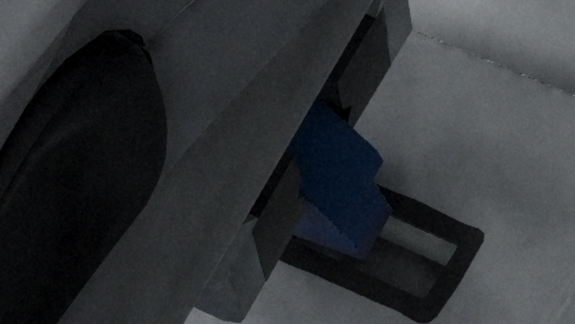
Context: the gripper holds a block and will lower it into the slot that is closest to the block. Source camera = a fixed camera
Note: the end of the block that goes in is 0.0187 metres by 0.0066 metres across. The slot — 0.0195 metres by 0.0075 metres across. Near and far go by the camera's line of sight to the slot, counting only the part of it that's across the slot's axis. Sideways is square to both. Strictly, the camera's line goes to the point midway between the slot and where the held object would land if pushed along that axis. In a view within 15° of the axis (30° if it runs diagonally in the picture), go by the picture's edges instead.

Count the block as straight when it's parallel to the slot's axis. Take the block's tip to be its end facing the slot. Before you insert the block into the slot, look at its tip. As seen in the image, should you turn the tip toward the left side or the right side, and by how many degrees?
The right side, 4 degrees

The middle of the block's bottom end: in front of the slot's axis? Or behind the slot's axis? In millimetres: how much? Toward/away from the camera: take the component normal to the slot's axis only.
6 mm behind

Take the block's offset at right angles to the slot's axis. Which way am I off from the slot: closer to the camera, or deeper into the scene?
Deeper into the scene.

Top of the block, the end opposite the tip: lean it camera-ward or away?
Away

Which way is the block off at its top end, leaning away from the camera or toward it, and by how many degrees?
Toward the camera, 3°

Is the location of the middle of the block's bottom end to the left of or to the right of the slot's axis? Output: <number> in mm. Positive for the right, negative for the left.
-3

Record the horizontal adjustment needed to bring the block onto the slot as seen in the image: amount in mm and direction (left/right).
3 mm right

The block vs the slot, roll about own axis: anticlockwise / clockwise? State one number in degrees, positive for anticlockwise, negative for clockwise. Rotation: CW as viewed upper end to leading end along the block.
5

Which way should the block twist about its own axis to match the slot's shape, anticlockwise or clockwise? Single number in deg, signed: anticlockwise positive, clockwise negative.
-5

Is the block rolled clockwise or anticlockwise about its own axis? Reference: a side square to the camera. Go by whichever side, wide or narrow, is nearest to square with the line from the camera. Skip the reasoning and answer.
anticlockwise
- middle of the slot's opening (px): [374, 241]
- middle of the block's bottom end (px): [308, 210]
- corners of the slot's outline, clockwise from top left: [325, 184], [460, 244], [424, 300], [289, 239]
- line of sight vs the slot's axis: 36 degrees
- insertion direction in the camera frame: [0.29, 0.49, 0.82]
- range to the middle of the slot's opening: 37.6 cm
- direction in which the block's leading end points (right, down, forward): [0.21, 0.49, 0.85]
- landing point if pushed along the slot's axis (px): [321, 226]
